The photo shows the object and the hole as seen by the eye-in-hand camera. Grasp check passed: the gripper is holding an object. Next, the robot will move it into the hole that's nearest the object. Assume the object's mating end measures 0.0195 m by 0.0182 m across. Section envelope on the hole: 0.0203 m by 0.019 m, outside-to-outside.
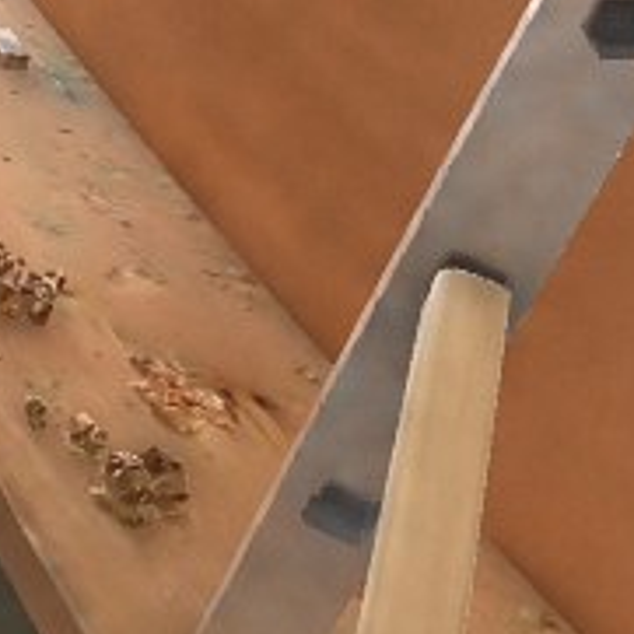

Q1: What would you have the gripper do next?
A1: Swing the object's rear end 12° towards the camera, pivoting on its leading end. Roll it 6° clockwise, as seen from its rear end. Then guide it straight in.
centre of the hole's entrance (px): (467, 293)
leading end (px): (466, 298)
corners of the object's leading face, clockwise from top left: (444, 261), (511, 285), (487, 333), (423, 310)
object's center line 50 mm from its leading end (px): (444, 429)
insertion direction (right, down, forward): [0.02, -0.35, 0.94]
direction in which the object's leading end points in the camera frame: [0.07, -0.53, 0.85]
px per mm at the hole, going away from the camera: 3.5
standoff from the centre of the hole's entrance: 0.0037 m
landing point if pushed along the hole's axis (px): (467, 292)
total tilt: 12°
